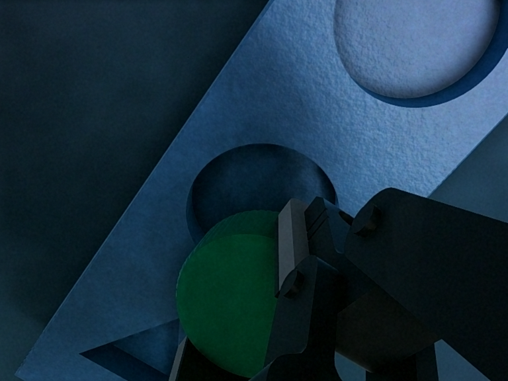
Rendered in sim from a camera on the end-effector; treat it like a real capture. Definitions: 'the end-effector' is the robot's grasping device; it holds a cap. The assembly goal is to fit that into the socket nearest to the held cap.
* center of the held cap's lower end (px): x=264, y=280
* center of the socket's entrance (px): x=262, y=216
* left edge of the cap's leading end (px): x=193, y=270
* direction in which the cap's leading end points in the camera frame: [0.21, -0.27, 0.94]
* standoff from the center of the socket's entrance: 0.0061 m
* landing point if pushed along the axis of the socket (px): x=265, y=268
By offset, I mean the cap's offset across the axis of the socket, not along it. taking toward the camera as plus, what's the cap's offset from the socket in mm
-16.8 mm
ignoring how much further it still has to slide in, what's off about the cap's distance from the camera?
it's too far
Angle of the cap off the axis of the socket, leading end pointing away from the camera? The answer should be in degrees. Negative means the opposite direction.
7
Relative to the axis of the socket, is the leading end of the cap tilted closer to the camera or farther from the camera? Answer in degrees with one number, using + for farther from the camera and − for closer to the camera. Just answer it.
7
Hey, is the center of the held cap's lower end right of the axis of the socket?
yes
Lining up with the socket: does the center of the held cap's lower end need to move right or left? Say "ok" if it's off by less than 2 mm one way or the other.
ok
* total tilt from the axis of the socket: 12 deg
